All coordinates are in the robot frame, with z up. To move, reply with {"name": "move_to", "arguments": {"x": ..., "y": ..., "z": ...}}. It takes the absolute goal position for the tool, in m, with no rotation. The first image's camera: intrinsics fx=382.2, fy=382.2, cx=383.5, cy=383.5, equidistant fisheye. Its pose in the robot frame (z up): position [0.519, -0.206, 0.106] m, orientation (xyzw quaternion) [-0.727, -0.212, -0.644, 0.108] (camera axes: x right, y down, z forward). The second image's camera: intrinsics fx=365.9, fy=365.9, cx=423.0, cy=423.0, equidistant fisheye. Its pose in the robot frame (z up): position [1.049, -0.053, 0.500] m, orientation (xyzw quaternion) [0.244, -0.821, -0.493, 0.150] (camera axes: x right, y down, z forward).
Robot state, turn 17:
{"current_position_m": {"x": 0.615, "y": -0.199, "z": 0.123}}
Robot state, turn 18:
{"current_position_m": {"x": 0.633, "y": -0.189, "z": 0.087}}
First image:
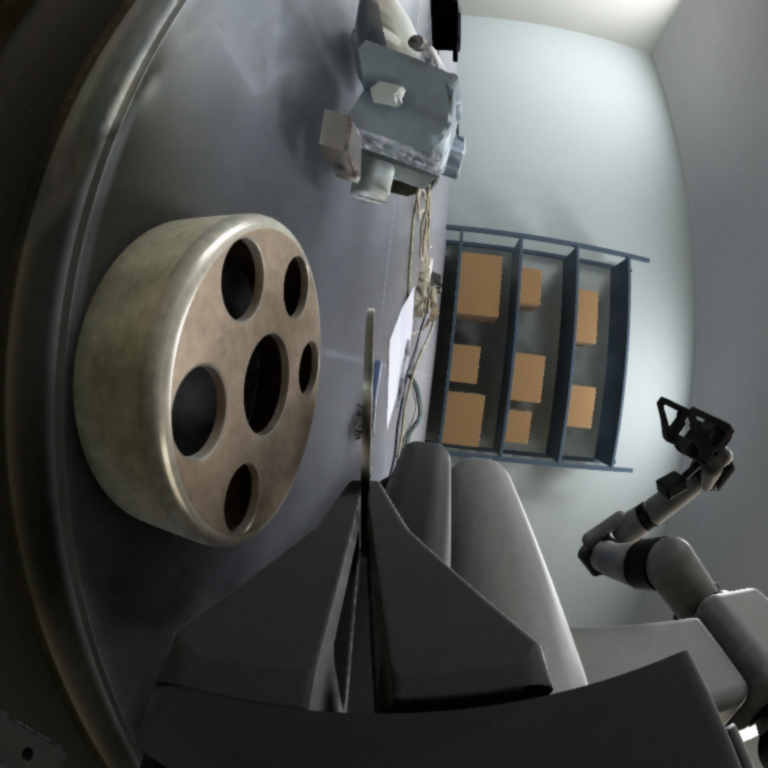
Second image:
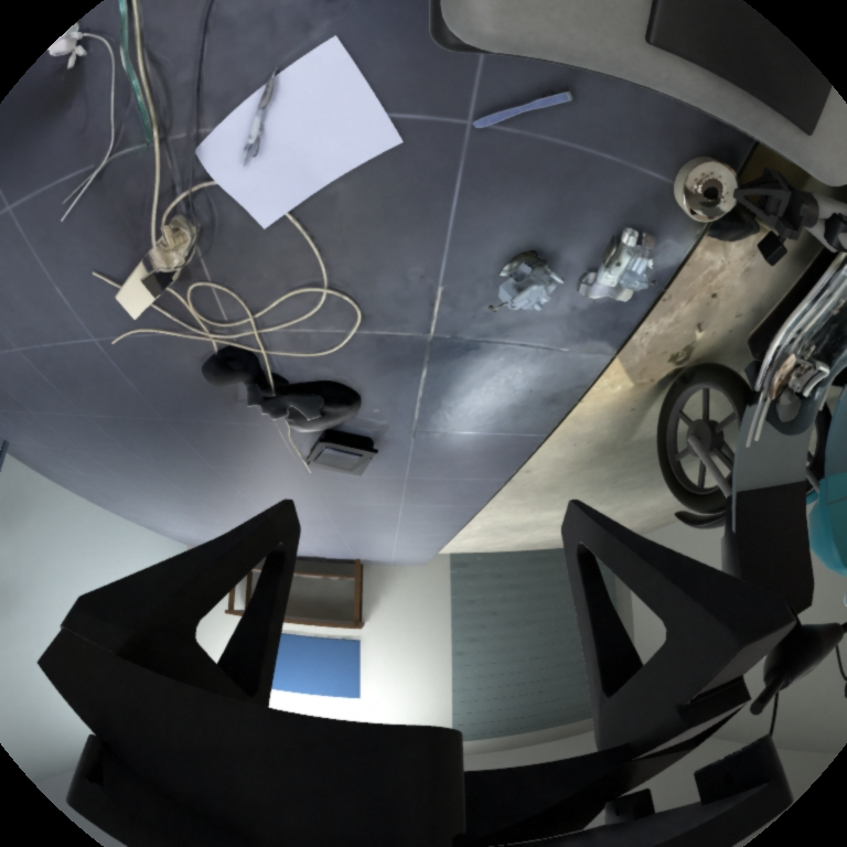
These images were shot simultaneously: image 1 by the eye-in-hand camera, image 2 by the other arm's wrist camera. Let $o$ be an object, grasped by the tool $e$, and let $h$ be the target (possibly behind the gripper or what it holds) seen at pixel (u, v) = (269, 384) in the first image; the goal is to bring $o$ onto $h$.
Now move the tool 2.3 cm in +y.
{"name": "move_to", "arguments": {"x": 0.633, "y": -0.166, "z": 0.087}}
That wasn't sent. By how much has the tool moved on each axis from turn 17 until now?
{"x": 0.018, "y": 0.010, "z": -0.036}
